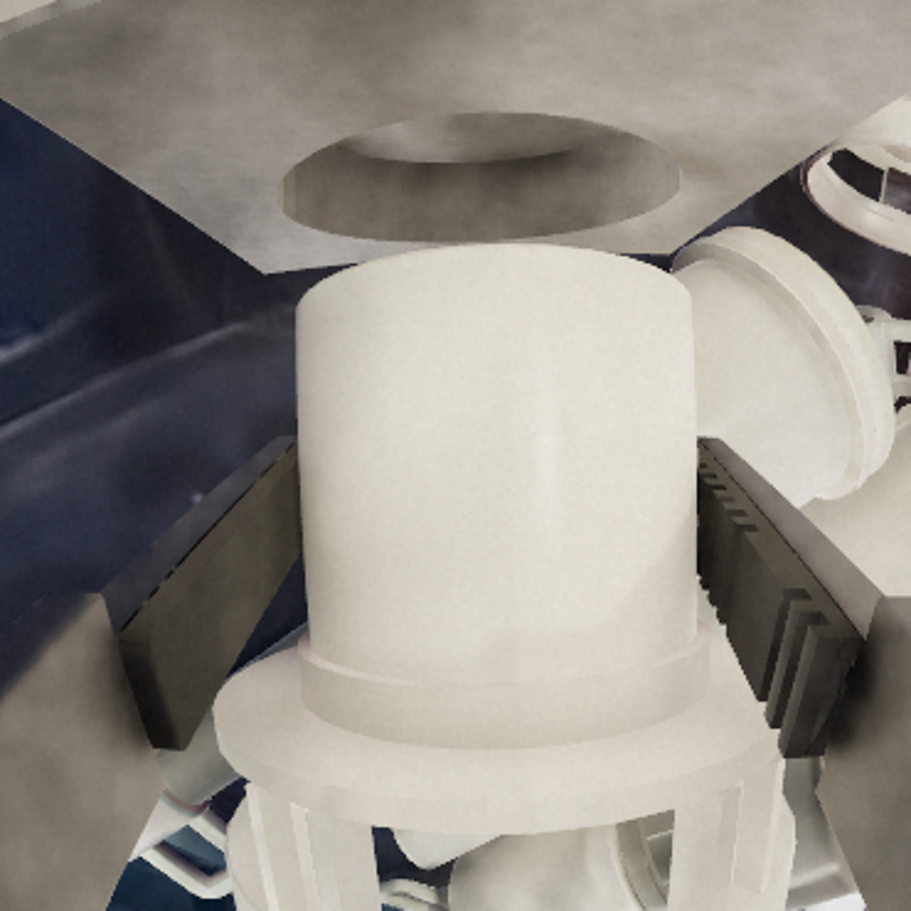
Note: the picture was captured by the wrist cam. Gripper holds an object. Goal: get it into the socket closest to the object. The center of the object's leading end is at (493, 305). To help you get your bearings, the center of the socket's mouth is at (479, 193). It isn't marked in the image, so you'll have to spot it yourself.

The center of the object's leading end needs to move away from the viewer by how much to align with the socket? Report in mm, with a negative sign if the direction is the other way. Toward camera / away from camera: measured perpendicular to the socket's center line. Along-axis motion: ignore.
6
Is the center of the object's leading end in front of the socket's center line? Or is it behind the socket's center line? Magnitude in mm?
6 mm in front
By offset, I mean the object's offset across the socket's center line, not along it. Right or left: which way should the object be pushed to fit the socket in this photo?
It should be pushed to the left.
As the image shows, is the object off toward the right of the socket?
Yes
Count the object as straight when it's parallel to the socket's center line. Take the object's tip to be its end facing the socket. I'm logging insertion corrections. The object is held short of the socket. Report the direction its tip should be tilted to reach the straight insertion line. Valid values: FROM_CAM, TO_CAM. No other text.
TO_CAM
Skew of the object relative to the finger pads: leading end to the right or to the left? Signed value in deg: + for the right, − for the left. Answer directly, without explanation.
-2
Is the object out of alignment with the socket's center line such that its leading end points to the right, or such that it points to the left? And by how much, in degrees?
1° right
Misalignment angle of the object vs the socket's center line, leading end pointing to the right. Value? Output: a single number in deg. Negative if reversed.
1
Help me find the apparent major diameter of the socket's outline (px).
407
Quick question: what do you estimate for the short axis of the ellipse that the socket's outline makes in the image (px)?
128
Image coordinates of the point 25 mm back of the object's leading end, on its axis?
(498, 489)
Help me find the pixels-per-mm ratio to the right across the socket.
7.0
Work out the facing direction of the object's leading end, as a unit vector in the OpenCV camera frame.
[-0.03, -0.99, -0.17]
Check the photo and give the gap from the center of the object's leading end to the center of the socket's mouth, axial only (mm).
18
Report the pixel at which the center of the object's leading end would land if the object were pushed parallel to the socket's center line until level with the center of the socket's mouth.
(487, 180)
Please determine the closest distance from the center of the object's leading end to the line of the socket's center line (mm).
6
